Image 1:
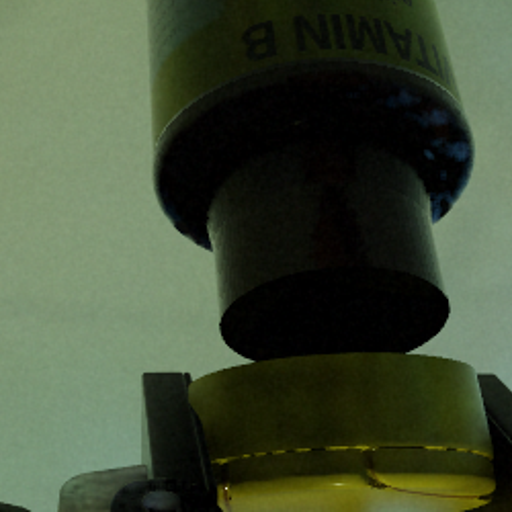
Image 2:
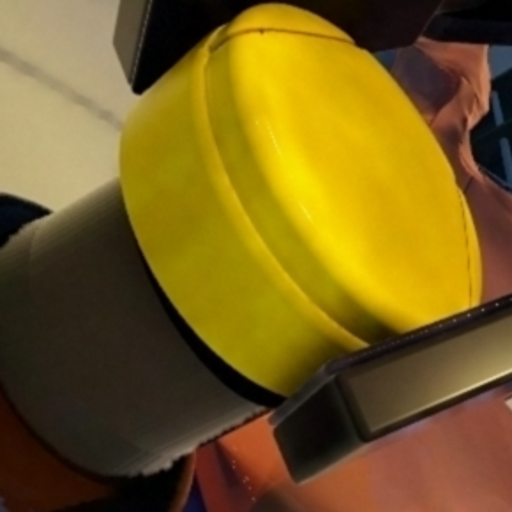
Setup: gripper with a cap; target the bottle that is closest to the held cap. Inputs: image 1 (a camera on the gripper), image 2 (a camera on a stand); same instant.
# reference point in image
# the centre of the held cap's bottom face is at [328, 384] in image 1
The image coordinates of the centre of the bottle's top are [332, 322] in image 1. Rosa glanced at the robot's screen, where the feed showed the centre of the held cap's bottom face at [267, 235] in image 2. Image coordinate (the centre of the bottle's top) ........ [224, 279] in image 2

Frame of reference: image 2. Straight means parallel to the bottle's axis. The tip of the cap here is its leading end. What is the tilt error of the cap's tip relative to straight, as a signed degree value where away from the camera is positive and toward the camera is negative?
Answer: +13°
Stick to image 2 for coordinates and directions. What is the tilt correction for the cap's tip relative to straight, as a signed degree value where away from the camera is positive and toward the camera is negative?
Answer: -13°
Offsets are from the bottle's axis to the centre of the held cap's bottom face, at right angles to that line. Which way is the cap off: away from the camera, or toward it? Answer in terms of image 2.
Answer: toward
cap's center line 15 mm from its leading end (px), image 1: [341, 496]
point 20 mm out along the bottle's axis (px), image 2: [372, 198]
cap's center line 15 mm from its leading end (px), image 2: [370, 169]
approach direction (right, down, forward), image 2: [-0.86, 0.44, 0.24]
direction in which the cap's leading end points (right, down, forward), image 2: [-0.78, 0.43, 0.45]
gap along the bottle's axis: 0.8 cm
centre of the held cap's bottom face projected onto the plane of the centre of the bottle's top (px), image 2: [208, 268]
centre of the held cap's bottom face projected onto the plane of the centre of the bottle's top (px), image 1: [321, 331]
